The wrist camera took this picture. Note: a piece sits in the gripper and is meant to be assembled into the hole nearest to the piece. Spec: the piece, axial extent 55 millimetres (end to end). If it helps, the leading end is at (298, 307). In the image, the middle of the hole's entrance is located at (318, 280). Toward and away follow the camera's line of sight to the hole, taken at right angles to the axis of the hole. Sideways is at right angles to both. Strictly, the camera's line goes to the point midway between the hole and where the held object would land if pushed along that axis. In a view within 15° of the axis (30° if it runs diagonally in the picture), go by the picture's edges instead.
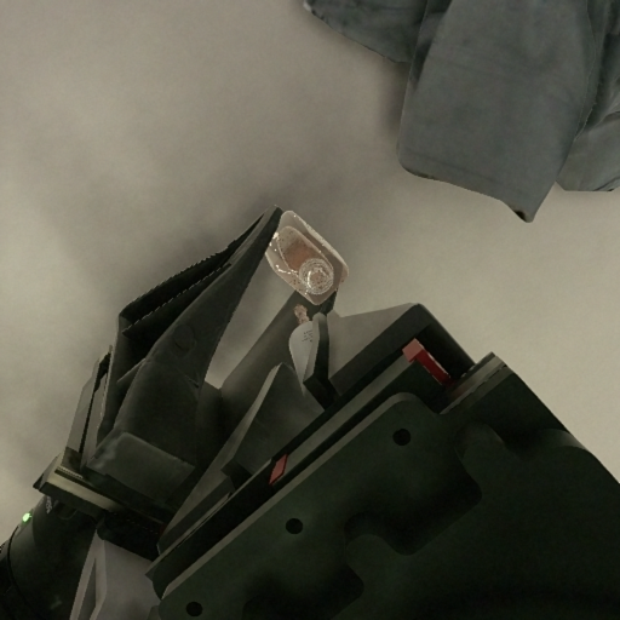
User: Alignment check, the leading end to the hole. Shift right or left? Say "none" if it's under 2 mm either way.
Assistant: Right
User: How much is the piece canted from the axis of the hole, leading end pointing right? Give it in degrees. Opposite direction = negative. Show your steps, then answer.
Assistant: Leading end at (298, 307)
20 mm back along its center line: (308, 333)
If it were straight, that would be at (311, 330)
The difference has a component of 3.7 px left
At about 3.09 px/mm, that's 3.7 / 3.09 = 1.2 mm
Its back end leans asin(1.2 / 20) = 3° that way, so its leading end points right
=> +3
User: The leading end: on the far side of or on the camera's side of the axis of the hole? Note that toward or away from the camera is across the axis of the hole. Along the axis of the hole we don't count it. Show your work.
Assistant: Leading end at (298, 307), hole at (318, 280)
Gap along the axis ≈ 1.0 mm
Pushed straight in, it lands at (298, 306)
Its miss has a component of 11.5 px away from the camera
Scale that way ≈ 2.55 px/mm
Offset = 11.5 / 2.55 = 4.5 mm
=> Far side
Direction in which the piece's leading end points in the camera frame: [-0.17, -0.43, 0.89]
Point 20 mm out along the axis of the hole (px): (333, 301)
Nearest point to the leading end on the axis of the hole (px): (319, 281)
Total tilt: 4 degrees
